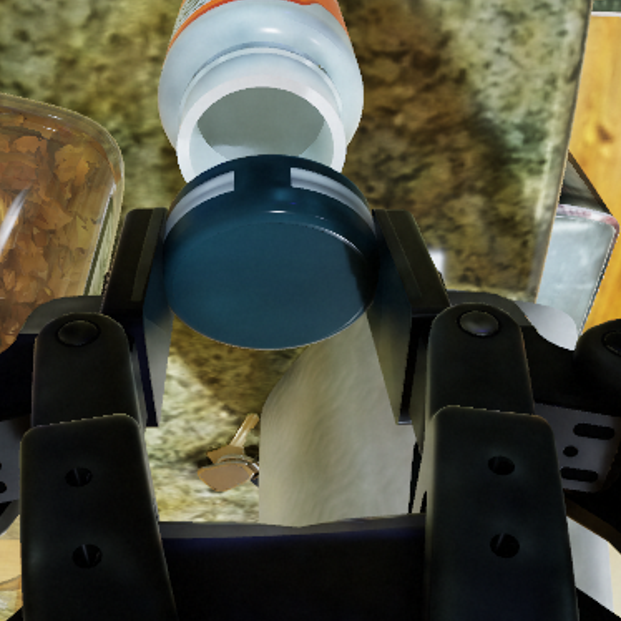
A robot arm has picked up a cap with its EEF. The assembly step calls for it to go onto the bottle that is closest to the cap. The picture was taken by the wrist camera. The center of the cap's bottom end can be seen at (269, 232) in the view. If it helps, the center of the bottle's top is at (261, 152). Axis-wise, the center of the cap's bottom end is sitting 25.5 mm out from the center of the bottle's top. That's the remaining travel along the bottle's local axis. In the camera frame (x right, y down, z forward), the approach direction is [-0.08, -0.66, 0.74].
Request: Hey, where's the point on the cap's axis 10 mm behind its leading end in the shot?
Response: (270, 274)
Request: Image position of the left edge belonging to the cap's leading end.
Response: (165, 236)
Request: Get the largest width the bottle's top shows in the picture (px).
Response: 169 px
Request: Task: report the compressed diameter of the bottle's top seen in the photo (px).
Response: 144 px
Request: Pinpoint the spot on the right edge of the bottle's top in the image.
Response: (346, 150)
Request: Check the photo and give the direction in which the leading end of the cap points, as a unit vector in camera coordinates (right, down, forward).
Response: [-0.07, -0.78, 0.63]
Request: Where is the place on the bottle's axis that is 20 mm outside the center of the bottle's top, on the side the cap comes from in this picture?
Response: (262, 205)
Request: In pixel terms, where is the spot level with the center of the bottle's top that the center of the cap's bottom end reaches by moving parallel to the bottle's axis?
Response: (266, 161)
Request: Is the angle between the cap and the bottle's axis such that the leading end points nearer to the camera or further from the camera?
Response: Nearer
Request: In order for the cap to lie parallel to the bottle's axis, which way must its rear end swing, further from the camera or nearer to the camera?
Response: Nearer
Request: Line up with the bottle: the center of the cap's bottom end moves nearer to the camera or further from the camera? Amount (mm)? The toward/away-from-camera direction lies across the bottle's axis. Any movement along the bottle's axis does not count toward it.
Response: Nearer, 2.3 mm
